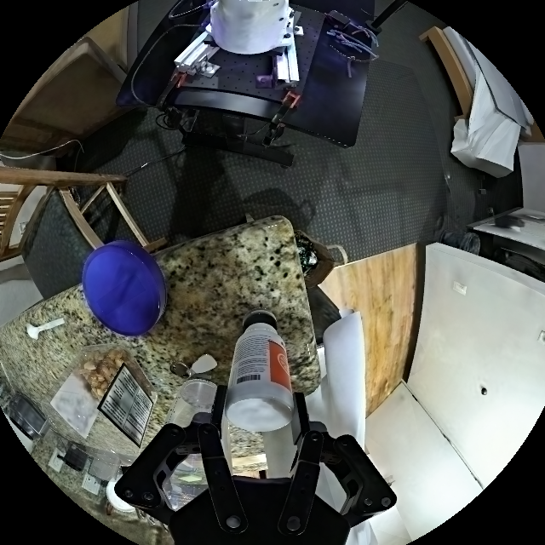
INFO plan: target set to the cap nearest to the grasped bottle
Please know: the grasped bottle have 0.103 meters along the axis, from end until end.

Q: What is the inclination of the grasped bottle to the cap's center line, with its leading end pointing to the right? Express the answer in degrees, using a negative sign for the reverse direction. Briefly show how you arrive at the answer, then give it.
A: Leading end at (260, 337)
50 mm back along its center line: (260, 368)
If it were straight, that would be at (265, 368)
The difference has a component of 5.5 px to the left
At about 1.12 px/mm, that's 5.5 / 1.12 = 4.9 mm
Its back end leans asin(4.9 / 50) = 6° that way, so its leading end points to the right
Answer: 6
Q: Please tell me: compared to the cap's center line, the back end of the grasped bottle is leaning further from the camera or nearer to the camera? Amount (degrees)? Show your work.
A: Leading end at (260, 337)
50 mm back along its center line: (260, 368)
If it were straight, that would be at (265, 368)
The difference has a component of 0.9 px nearer to the camera
At about 0.77 px/mm, that's 0.9 / 0.77 = 1.2 mm
Its back end leans asin(1.2 / 50) = 1° that way, so its leading end points further from the camera
Answer: 1° nearer
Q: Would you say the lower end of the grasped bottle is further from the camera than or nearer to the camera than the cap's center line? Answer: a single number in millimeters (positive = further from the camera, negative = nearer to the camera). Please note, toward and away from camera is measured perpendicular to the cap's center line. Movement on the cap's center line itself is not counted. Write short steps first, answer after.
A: Leading end at (260, 337), cap at (260, 328)
Gap along the axis ≈ 12.7 mm
Pushed straight in, it lands at (259, 330)
Its miss has a component of 2.2 px further from the camera
Scale that way ≈ 0.72 px/mm
Offset = 2.2 / 0.72 = 3.1 mm
Answer: 3.1
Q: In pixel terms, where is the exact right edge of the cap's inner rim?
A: (276, 325)
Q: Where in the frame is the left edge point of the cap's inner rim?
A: (244, 330)
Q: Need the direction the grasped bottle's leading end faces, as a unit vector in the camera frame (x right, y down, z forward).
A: [-0.03, -0.30, 0.95]
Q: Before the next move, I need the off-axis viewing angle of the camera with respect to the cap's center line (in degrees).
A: 34
